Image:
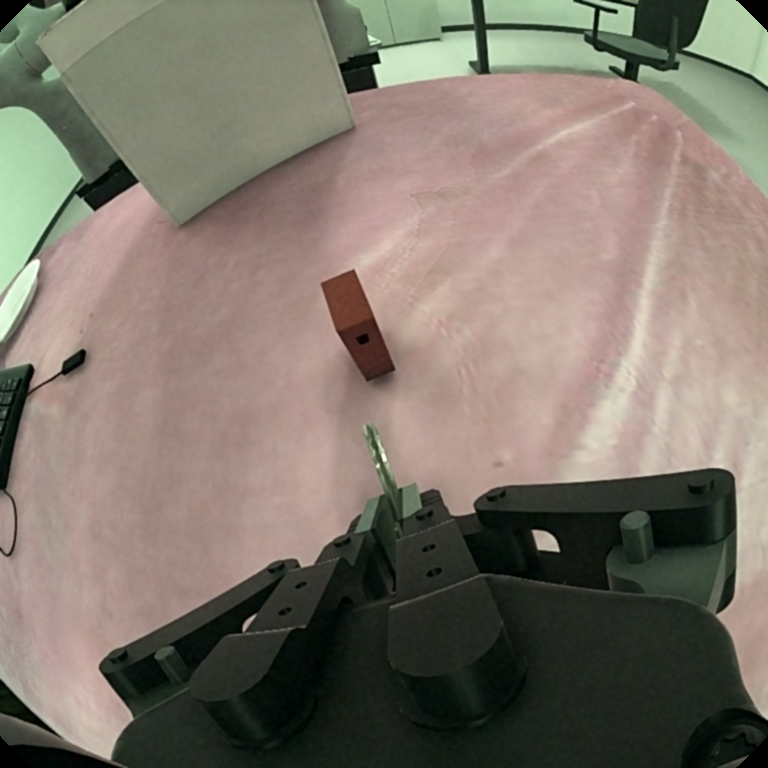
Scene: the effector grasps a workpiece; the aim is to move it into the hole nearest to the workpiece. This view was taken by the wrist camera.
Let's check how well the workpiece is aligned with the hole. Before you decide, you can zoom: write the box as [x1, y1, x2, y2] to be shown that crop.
[210, 280, 460, 530]
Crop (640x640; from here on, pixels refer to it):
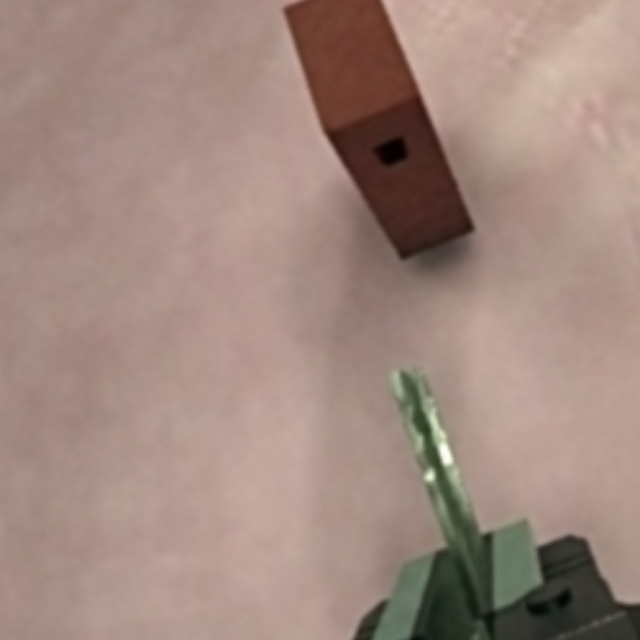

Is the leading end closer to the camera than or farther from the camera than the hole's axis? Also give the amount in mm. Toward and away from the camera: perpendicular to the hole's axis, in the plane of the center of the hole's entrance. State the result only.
farther, 3.8 mm

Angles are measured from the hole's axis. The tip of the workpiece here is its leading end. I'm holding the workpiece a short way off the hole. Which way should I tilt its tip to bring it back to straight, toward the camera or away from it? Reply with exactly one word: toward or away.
away
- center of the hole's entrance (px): (392, 152)
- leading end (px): (405, 369)
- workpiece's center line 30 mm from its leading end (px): (471, 554)
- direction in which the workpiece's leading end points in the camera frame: [-0.33, -0.87, 0.35]
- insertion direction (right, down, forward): [-0.33, -0.84, 0.43]
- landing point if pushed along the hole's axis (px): (342, 183)
